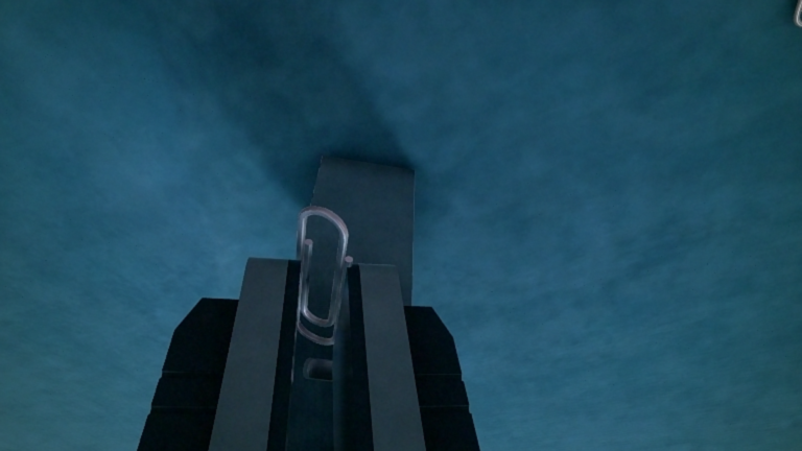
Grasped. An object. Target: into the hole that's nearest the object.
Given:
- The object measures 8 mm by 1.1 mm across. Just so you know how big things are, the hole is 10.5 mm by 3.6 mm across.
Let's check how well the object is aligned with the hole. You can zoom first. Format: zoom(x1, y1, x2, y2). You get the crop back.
zoom(160, 200, 410, 450)
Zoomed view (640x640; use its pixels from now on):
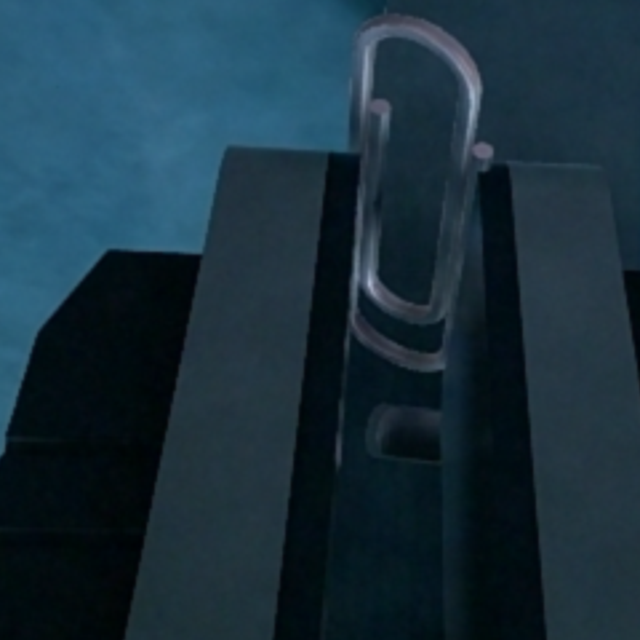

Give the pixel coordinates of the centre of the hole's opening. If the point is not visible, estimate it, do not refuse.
(455, 438)

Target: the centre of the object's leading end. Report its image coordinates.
(395, 358)

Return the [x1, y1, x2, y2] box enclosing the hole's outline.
[376, 408, 532, 469]

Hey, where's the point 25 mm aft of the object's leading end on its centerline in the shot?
(424, 74)

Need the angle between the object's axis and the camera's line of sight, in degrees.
32.6 degrees

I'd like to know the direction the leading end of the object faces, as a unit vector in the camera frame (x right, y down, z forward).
[-0.17, 0.71, 0.68]

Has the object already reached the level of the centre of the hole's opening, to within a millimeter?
no

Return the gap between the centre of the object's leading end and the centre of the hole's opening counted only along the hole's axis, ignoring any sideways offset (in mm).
10 mm

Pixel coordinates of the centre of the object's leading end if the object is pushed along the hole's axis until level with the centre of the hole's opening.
(388, 436)

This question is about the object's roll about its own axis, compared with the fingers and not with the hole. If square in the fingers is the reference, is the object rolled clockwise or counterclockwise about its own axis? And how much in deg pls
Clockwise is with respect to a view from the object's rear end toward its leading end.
clockwise, 26.7 degrees

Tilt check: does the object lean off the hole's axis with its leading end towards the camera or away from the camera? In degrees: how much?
towards, 0.7 degrees

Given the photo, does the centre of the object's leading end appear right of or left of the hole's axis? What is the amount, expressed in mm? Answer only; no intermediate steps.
left, 5 mm

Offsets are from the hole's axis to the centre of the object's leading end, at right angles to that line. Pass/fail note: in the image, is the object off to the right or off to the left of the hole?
Off to the left

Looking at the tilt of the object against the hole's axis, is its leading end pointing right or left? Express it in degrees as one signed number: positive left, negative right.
0.0

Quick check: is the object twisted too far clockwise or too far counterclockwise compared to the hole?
clockwise
